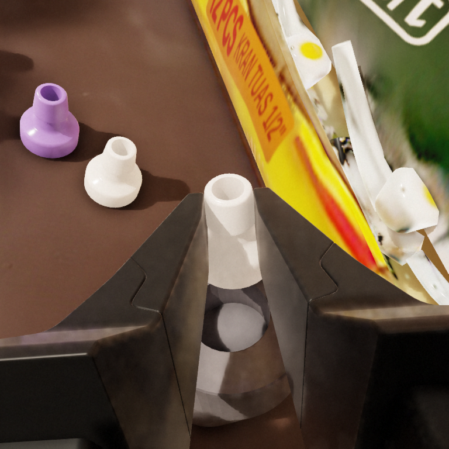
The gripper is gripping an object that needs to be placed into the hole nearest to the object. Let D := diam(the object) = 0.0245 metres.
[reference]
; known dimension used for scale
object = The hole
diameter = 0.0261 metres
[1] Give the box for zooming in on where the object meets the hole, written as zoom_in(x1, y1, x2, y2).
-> zoom_in(90, 90, 370, 370)
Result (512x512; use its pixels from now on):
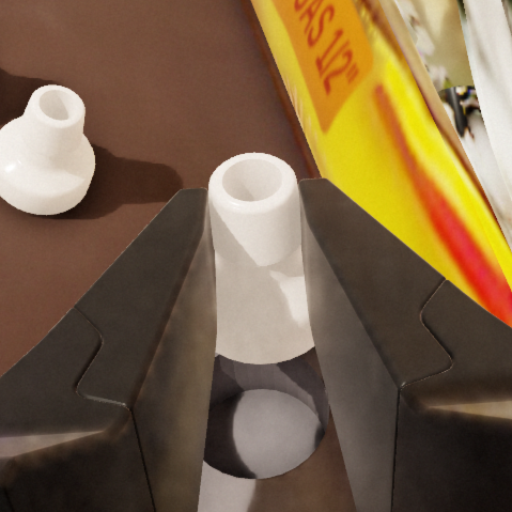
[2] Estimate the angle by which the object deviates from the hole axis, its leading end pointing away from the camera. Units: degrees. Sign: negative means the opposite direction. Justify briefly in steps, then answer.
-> Leading end at (262, 302)
20 mm back along its center line: (255, 220)
If it were straight, that would be at (255, 223)
The difference has a component of 3.0 px away from the camera
At about 5.18 px/mm, that's 3.0 / 5.18 = 0.6 mm
Its back end leans asin(0.6 / 20) = 2° that way, so its leading end points towards the camera
Final answer: -2
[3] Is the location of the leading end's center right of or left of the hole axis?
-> right
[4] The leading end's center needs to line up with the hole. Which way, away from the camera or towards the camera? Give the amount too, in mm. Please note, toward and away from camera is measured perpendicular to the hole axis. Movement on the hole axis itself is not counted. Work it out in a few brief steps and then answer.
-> Leading end at (262, 302), hole at (255, 407)
Gap along the axis ≈ 19.6 mm
Pushed straight in, it lands at (268, 364)
Its miss has a component of 42.1 px away from the camera
Scale that way ≈ 4.9 px/mm
Offset = 42.1 / 4.9 = 8.6 mm
Final answer: 8.6 mm towards
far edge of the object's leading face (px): (256, 246)
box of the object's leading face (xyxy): [188, 246, 337, 366]
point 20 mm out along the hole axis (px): (247, 348)
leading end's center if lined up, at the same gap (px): (247, 349)
